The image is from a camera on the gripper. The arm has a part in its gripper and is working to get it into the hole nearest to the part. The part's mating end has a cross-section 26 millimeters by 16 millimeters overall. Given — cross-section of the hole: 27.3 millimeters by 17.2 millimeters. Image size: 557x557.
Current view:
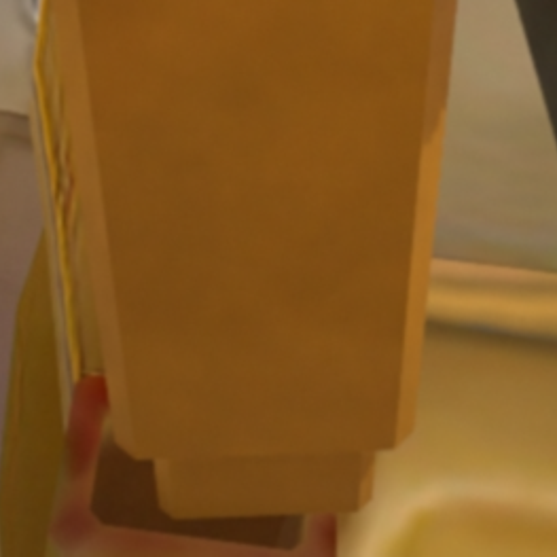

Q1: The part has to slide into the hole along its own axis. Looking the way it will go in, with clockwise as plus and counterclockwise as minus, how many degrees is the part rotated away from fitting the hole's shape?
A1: -6°
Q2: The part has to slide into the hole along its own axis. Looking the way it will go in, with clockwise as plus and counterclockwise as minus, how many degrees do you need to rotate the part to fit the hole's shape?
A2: +6°
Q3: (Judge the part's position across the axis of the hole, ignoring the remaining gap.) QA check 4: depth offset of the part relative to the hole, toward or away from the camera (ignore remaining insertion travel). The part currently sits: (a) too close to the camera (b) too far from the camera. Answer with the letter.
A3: b
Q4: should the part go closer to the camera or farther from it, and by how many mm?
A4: closer to the camera, 2.1 mm
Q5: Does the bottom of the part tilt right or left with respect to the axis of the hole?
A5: Right
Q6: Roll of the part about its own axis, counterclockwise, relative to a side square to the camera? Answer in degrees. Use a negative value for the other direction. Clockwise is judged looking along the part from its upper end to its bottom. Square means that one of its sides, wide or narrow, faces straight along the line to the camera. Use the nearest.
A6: 1
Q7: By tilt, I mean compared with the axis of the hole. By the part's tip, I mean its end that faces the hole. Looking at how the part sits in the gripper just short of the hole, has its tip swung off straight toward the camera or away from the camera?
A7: Its tip has swung 3° away from the camera.
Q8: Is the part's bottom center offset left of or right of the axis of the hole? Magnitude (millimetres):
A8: Right, 6.6 mm
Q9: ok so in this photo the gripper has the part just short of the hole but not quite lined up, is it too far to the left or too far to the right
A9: too far to the right
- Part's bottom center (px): (264, 455)
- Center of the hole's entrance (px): (203, 475)
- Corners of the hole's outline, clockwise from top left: (106, 399), (312, 429), (306, 554), (86, 524)
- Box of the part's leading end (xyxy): [158, 394, 373, 519]
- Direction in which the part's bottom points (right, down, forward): [0.00, 0.73, 0.68]
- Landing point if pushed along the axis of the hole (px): (257, 475)
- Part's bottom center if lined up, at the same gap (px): (208, 454)
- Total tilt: 10°
